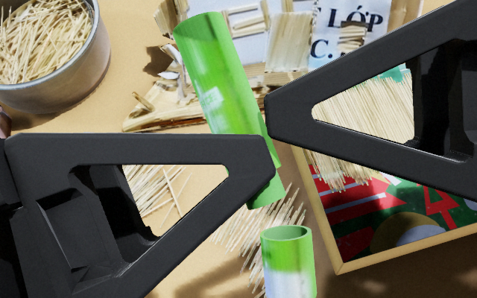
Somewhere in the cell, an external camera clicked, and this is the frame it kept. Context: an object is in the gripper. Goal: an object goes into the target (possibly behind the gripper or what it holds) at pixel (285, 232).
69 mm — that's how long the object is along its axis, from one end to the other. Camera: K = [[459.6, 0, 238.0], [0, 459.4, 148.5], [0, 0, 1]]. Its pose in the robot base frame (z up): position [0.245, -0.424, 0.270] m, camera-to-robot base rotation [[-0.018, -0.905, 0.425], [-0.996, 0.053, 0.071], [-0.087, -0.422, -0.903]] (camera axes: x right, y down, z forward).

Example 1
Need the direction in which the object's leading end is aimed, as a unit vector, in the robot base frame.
[-0.84, -0.32, -0.43]
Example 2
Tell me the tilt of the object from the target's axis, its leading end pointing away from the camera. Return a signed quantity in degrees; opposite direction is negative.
-5
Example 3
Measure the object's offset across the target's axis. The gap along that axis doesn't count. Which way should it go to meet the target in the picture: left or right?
Right
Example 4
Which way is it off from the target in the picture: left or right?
Left
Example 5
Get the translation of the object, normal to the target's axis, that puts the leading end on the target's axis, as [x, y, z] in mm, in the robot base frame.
[2.2, -5.4, -3.1]
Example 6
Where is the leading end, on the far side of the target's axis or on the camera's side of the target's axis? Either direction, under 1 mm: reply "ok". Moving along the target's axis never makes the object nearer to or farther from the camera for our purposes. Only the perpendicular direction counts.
camera's side
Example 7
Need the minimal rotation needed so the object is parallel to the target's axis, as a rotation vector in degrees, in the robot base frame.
[9, -5, -13]
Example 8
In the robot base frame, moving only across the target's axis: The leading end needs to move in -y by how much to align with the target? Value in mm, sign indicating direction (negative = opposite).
5.4
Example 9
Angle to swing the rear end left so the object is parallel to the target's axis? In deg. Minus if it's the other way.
-16
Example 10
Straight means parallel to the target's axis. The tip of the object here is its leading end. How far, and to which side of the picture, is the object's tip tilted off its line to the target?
16° to the right
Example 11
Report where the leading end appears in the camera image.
x=267, y=201
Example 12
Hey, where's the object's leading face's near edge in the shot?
x=266, y=205
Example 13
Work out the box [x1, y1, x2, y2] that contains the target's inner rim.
[263, 226, 307, 239]
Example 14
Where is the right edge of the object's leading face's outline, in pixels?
x=286, y=194
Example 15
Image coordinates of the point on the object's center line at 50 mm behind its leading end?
x=215, y=71
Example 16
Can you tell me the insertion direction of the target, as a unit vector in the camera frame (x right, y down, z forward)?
[0.11, 0.99, 0.11]
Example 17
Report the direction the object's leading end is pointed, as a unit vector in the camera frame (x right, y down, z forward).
[0.37, 0.93, 0.01]
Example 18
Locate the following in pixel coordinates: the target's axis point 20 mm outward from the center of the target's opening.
x=280, y=179
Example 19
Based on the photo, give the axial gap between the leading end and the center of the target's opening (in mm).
13.0 mm
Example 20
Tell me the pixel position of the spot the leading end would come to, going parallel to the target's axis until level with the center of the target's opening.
x=270, y=237
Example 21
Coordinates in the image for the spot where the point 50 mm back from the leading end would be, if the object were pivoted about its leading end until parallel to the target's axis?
x=252, y=60
